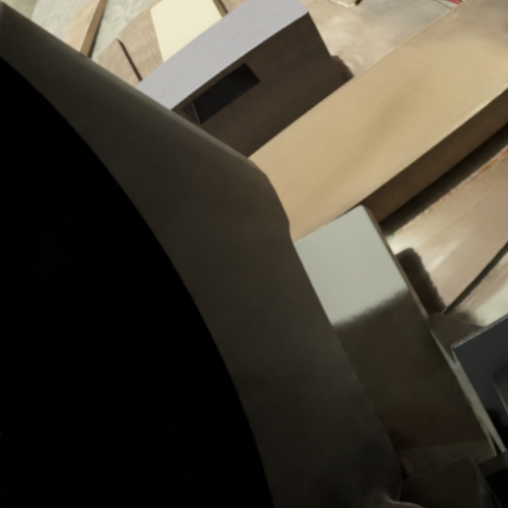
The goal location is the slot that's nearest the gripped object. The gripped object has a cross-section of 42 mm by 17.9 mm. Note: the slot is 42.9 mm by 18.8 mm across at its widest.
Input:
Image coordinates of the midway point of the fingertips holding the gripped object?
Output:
(378, 356)
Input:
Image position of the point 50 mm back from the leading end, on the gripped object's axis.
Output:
(379, 350)
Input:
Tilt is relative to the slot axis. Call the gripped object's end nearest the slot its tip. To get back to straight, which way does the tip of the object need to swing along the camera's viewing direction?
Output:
Away from the camera
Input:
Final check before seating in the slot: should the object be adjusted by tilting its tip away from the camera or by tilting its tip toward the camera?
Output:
It should be adjusted by tilting its tip 11.5° away from the camera.
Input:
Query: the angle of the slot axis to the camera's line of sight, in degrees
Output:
44.1°
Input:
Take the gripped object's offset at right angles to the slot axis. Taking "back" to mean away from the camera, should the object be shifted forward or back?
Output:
back
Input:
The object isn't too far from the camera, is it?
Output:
No, it isn't.
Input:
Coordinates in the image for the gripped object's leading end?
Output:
(317, 233)
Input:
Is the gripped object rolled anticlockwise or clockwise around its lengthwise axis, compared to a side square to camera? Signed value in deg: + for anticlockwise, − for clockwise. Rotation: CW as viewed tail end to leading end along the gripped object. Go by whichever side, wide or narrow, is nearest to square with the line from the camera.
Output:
13.1
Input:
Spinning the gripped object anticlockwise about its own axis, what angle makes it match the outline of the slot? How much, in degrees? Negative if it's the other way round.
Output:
-1.5
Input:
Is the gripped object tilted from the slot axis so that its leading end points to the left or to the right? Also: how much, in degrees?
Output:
left, 0.2°
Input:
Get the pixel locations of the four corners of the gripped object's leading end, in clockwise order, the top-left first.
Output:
(262, 260), (362, 203), (368, 208), (279, 258)
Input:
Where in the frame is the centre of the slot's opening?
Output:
(221, 95)
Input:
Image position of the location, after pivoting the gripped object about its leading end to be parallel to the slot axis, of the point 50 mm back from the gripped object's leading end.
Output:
(381, 352)
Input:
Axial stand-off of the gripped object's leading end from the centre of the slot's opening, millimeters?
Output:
97 mm
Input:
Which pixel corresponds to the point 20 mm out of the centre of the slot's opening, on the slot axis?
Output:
(232, 120)
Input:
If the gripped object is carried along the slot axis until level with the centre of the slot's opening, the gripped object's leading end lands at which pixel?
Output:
(234, 74)
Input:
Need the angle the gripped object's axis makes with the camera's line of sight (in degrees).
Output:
81.8°
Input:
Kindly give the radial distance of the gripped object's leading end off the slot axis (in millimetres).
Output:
15 mm
